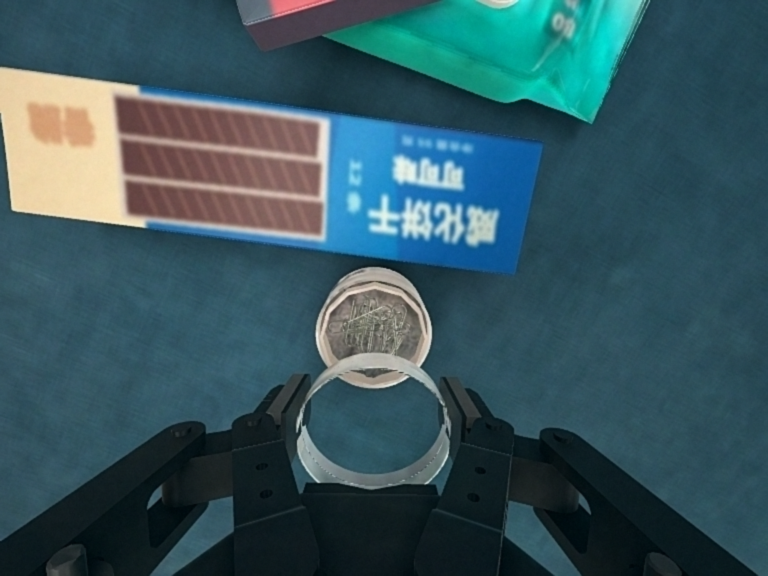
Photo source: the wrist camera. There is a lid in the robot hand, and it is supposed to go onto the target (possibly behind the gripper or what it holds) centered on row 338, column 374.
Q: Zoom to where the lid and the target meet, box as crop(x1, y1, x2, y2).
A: crop(270, 240, 540, 510)
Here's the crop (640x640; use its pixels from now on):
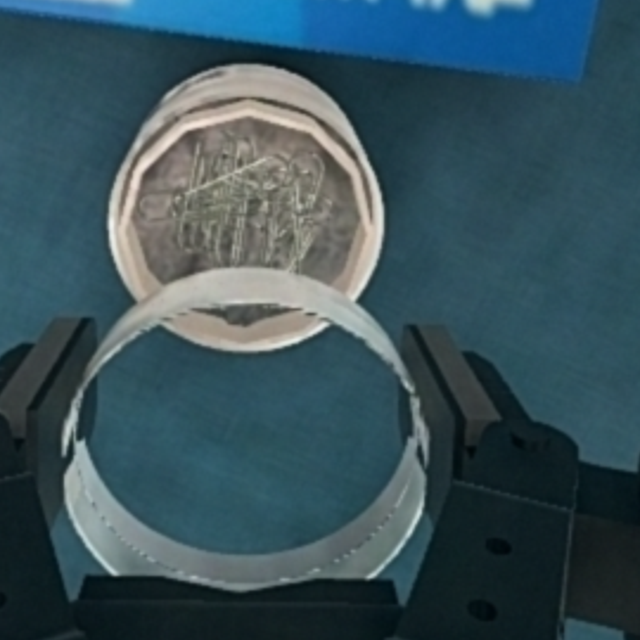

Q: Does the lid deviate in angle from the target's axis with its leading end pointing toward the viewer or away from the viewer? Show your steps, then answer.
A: If it were straight, the lid would be seen about 33° from end-on
It's seen about 35° from end-on
Its tail end leans 35 - 33 = 2° away from the viewer, so its leading end points toward the viewer
Answer: toward

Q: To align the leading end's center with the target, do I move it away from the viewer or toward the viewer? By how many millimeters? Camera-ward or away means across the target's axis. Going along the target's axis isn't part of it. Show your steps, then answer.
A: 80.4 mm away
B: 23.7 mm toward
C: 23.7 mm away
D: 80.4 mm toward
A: Leading end at (246,418), target at (246,233)
Gap along the axis ≈ 26.7 mm
Pushed straight on, it lands at (247,342)
Its miss has a component of 108.8 px away from the viewer
Scale that way ≈ 4.6 px/mm
Offset = 108.8 / 4.6 = 23.7 mm
Answer: B
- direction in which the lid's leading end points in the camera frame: [-0.02, -0.25, 0.97]
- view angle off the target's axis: 21°
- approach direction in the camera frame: [-0.03, -0.22, 0.98]
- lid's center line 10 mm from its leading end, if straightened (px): (246,454)
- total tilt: 2°
